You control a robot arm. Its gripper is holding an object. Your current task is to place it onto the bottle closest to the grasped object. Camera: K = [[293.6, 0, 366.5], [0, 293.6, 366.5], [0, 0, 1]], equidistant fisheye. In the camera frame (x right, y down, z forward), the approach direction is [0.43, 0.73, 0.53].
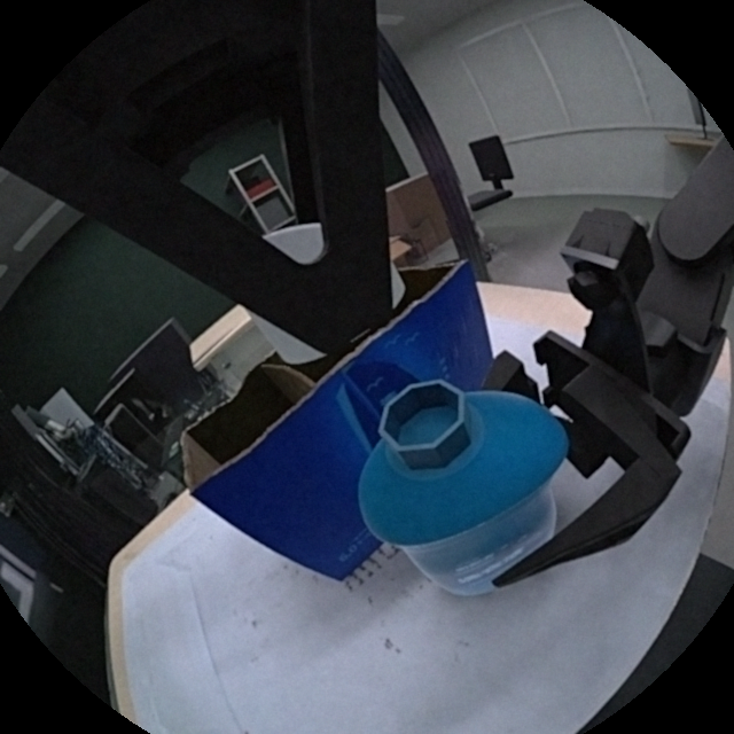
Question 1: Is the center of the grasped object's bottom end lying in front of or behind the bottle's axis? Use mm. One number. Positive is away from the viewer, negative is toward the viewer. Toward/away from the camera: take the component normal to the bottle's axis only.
+3.1
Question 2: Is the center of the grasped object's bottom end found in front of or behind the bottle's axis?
Behind
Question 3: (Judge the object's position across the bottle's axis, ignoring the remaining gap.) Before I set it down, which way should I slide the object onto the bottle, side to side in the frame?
Right
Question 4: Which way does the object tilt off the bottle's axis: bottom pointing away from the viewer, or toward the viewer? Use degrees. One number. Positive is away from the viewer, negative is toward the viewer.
-2.8
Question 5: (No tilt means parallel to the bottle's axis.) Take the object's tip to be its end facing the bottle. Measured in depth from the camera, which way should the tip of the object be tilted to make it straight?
Away from the camera
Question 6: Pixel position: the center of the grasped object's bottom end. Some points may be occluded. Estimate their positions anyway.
(340, 317)
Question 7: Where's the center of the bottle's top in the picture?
(421, 412)
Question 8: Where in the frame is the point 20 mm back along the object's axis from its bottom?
(293, 240)
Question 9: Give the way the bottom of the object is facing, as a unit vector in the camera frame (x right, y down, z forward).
[0.46, 0.74, 0.48]
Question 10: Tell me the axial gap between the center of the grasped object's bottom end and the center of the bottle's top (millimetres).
35.1 mm
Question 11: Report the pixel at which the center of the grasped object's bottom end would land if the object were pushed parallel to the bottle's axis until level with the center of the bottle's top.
(398, 416)
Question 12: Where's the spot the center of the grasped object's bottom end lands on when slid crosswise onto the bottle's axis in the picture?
(366, 308)
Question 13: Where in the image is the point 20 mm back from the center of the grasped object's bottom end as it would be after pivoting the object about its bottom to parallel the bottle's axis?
(294, 240)
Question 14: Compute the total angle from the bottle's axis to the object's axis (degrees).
3.0 degrees
